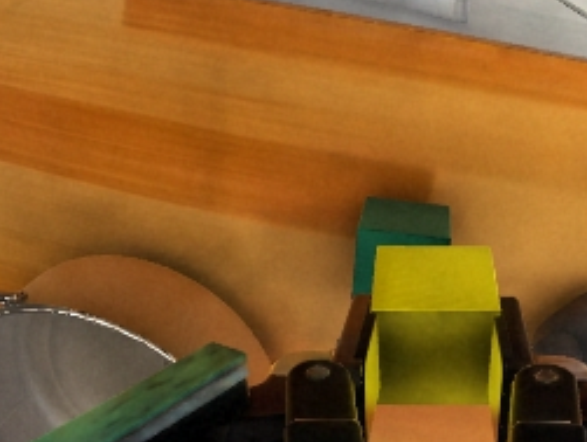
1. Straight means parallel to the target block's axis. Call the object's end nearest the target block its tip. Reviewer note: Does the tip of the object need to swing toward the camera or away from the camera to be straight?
The tip needs to swing 6° away from the camera.
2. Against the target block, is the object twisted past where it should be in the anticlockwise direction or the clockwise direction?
anticlockwise
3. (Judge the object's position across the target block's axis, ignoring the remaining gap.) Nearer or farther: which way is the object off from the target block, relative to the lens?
Nearer
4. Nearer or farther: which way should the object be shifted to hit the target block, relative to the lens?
Farther
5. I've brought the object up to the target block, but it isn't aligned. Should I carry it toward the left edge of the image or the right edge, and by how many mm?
The left edge, 10 mm
